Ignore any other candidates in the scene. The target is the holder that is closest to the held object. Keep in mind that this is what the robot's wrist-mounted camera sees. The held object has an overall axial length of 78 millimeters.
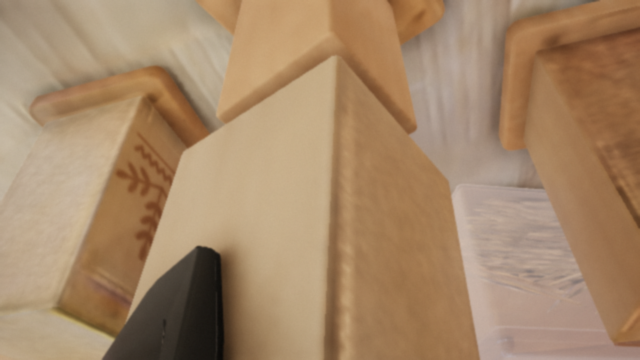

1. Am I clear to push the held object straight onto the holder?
No. Tilt the held object's back end 3 deg right, pivoting on its leading end. Move the held object 8.7 mm toward the camera. Then push it straight on.
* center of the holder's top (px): (318, 124)
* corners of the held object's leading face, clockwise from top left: (179, 152), (337, 51), (451, 181), (306, 236)
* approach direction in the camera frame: [0.00, -0.77, 0.64]
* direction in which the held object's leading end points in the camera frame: [0.05, -0.78, 0.62]
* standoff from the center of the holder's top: 4.5 mm
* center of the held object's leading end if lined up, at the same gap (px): (318, 139)
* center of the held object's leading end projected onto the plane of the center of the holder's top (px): (318, 152)
